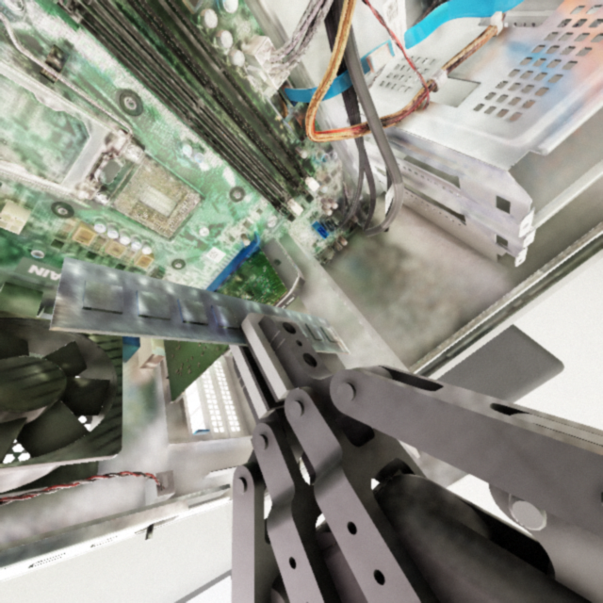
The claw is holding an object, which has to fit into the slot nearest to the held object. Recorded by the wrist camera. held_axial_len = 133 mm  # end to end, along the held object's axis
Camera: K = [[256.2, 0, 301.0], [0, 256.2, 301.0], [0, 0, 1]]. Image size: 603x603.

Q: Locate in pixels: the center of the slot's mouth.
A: [334, 335]

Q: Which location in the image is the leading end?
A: [337, 335]

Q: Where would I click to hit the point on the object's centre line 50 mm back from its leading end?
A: [279, 326]

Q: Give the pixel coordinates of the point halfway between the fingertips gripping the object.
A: [261, 339]

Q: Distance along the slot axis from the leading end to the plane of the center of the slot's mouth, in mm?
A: 5.0 mm

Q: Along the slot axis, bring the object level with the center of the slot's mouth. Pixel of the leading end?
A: [340, 337]

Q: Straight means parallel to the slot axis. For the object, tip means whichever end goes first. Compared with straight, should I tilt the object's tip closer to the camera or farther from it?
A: Farther from the camera.

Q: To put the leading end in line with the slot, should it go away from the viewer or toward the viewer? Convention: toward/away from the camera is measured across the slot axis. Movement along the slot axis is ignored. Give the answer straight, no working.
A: Away

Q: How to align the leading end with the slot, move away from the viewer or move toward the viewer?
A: Away

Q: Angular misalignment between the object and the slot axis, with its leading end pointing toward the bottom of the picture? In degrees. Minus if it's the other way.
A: -10.1

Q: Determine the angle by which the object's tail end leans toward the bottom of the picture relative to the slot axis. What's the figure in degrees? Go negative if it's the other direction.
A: +10.1
